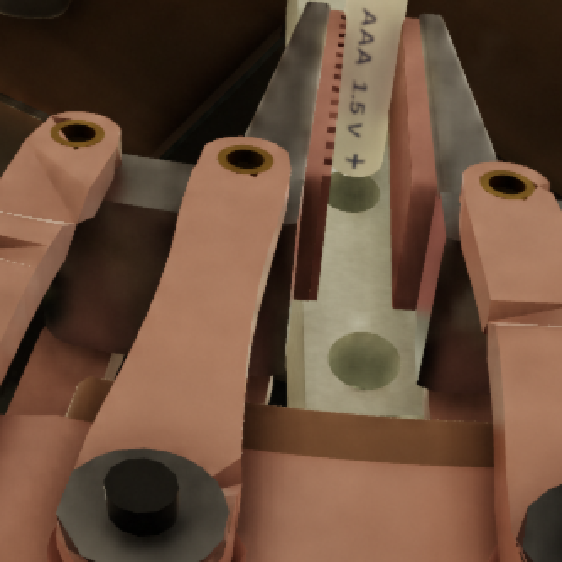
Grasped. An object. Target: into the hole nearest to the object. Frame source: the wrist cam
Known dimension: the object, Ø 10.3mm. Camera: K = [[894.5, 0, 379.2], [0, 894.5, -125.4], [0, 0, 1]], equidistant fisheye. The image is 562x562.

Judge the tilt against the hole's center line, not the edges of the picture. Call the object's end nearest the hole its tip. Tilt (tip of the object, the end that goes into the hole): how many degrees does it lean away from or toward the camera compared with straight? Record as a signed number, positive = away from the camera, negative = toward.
-3°
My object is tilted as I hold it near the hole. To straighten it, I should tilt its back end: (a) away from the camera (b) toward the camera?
b
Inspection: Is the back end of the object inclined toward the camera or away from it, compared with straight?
The back end is inclined 3° away from the camera.
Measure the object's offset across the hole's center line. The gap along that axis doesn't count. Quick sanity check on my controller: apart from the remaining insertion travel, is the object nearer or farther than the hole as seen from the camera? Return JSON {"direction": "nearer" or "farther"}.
{"direction": "nearer"}
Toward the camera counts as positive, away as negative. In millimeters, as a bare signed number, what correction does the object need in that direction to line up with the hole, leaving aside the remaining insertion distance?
-1.5
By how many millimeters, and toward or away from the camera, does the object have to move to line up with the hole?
1.5 mm away from the camera.
